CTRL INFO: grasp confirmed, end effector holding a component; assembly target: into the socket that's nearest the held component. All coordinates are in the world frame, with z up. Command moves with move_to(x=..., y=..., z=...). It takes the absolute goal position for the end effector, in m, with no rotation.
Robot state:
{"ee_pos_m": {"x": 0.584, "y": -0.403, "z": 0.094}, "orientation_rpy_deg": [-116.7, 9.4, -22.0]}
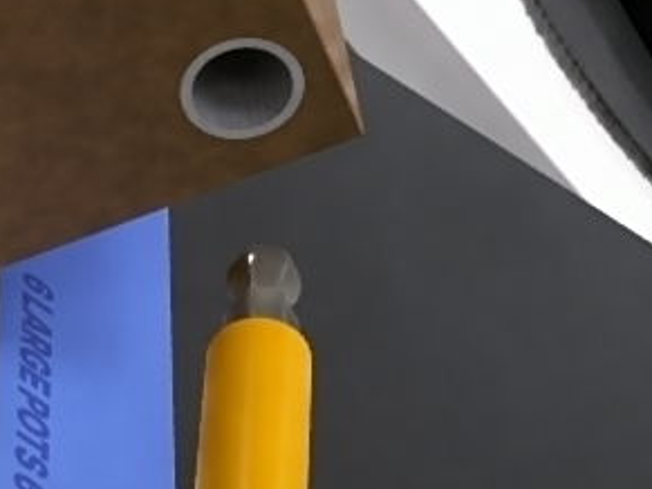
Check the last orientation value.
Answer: [-116.7, 9.4, -22.0]
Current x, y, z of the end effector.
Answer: {"x": 0.584, "y": -0.403, "z": 0.094}
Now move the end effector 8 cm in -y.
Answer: move_to(x=0.584, y=-0.483, z=0.094)
